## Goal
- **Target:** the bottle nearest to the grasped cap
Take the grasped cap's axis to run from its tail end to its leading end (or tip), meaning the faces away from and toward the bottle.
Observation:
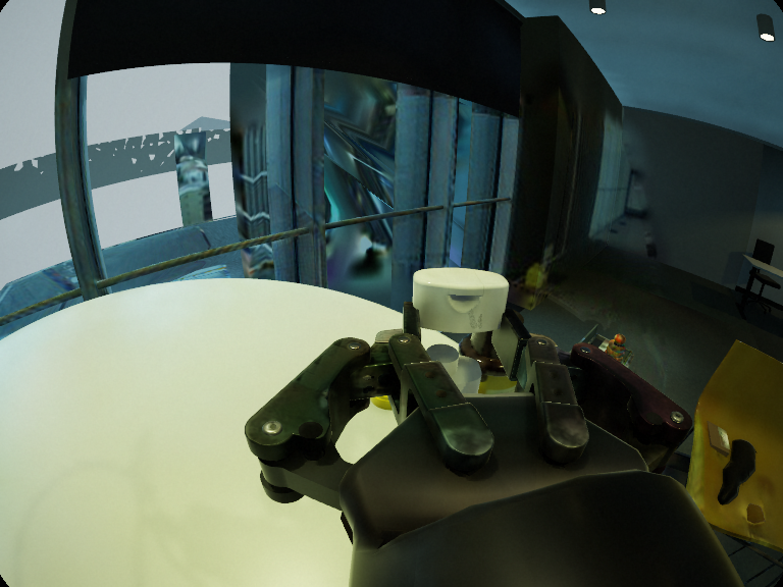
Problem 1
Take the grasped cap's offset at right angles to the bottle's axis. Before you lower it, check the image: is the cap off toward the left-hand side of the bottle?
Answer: No
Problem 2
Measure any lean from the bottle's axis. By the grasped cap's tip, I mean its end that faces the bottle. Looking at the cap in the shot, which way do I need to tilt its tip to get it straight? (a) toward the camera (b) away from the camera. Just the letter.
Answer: b
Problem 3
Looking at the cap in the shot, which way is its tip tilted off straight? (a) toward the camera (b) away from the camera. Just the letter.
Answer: a
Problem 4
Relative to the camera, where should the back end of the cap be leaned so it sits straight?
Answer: Toward the camera
